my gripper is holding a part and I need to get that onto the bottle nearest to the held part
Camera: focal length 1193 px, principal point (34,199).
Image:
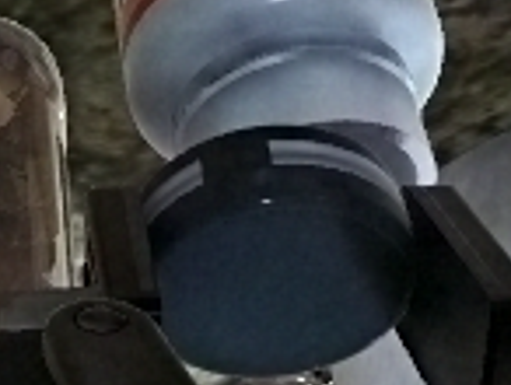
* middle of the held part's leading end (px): (262,224)
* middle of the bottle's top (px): (311,198)
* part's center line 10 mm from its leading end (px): (273,276)
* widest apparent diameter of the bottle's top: 250 px
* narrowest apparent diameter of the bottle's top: 138 px
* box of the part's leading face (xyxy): [128, 122, 399, 310]
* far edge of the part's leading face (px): (283,307)
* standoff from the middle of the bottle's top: 5.8 mm
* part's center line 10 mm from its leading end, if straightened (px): (274,282)
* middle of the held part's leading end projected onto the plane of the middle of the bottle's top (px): (256,191)

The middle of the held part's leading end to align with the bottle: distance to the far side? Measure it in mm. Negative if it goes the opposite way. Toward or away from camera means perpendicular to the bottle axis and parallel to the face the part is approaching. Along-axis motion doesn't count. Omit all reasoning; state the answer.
4.8

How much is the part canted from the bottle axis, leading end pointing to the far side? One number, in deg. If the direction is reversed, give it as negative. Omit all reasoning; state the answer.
10

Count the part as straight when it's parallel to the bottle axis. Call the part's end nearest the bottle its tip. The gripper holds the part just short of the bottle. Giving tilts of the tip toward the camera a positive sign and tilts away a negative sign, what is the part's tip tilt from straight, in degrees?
-10°
